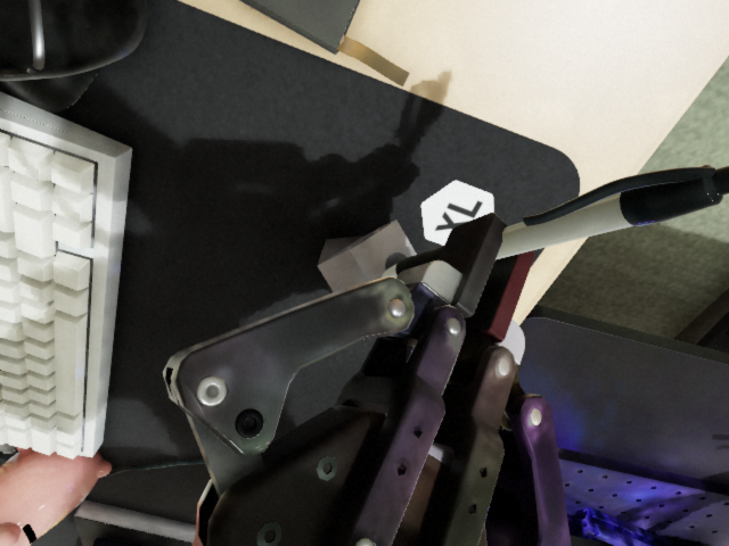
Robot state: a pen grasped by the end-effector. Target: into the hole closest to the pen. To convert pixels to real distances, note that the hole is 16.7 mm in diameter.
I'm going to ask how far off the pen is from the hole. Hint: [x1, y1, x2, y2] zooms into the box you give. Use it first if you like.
[320, 230, 440, 350]
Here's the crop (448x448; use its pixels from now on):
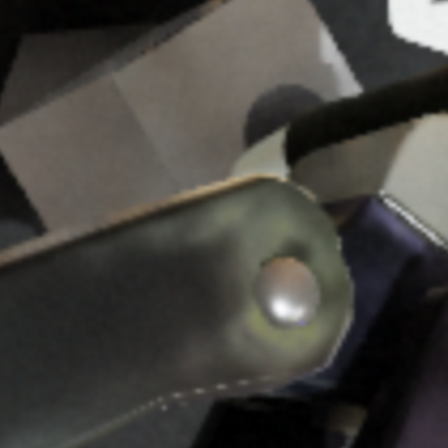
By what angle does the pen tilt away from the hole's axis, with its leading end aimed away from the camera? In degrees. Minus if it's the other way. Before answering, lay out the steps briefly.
If it were straight, the pen would be seen about 35° from end-on
It's seen about 34° from end-on
Its rear end leans 35 - 34 = 1° toward the camera, so its leading end points away from the camera
Final answer: 1
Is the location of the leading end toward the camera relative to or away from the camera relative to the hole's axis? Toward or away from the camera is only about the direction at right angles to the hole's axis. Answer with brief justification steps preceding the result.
Leading end at (243, 173), hole at (295, 142)
Gap along the axis ≈ 1.9 mm
Pushed straight in, it lands at (235, 175)
Its miss has a component of 67.4 px toward the camera
Scale that way ≈ 5.99 px/mm
Offset = 67.4 / 5.99 = 11.3 mm
Final answer: Toward
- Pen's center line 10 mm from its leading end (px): (286, 161)
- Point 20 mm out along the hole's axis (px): (387, 111)
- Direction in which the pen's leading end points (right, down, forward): [-0.49, 0.16, 0.85]
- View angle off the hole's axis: 37°
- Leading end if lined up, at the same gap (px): (303, 140)
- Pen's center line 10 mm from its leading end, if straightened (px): (286, 158)
